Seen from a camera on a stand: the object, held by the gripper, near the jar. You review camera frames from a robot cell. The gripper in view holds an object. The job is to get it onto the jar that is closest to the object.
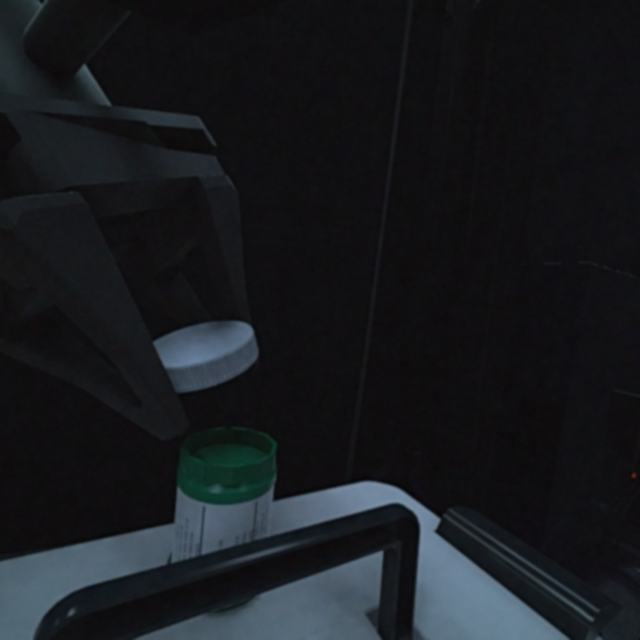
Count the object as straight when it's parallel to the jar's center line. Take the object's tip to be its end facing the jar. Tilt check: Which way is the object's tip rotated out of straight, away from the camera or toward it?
The tip is rotated 13° away from the camera.

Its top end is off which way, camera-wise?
Toward the camera.

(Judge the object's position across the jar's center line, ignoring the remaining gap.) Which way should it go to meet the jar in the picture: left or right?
Right

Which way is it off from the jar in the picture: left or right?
Left

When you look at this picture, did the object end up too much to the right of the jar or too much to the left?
left

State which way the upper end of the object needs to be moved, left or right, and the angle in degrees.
Right, 17 degrees

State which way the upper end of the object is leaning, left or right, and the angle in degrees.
Left, 17 degrees

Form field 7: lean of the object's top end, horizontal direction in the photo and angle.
Left, 17°

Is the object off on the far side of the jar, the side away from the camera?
Yes

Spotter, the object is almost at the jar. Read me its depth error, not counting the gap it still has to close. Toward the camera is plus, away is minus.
-5.0 mm
